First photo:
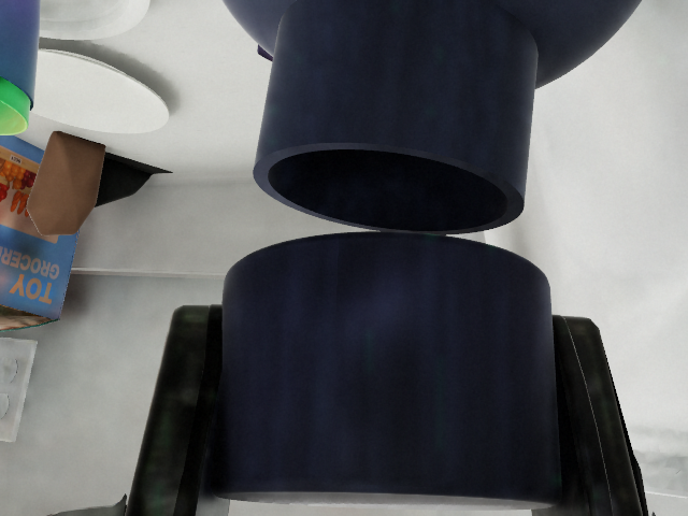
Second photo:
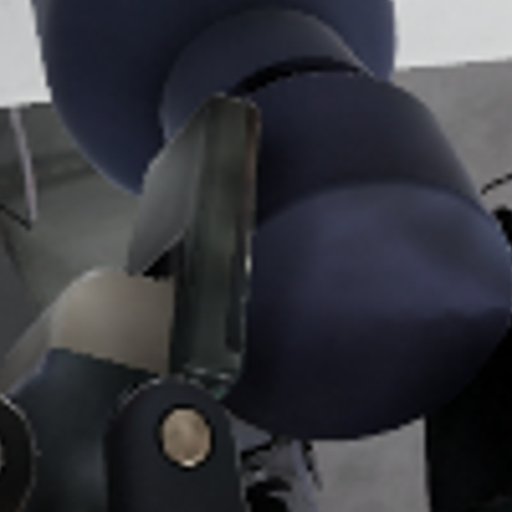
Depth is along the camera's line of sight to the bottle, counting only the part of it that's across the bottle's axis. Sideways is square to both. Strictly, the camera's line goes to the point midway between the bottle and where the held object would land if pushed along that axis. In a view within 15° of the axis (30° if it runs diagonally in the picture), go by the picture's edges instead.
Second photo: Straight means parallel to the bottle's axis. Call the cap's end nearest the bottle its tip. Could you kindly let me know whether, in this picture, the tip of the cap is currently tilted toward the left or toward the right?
The tip is tilted toward the right.

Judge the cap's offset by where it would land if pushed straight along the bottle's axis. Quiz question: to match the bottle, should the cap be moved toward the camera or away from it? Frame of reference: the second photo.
Away from it

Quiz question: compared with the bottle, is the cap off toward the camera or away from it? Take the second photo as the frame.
Toward it

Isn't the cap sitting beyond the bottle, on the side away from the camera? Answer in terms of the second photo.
No
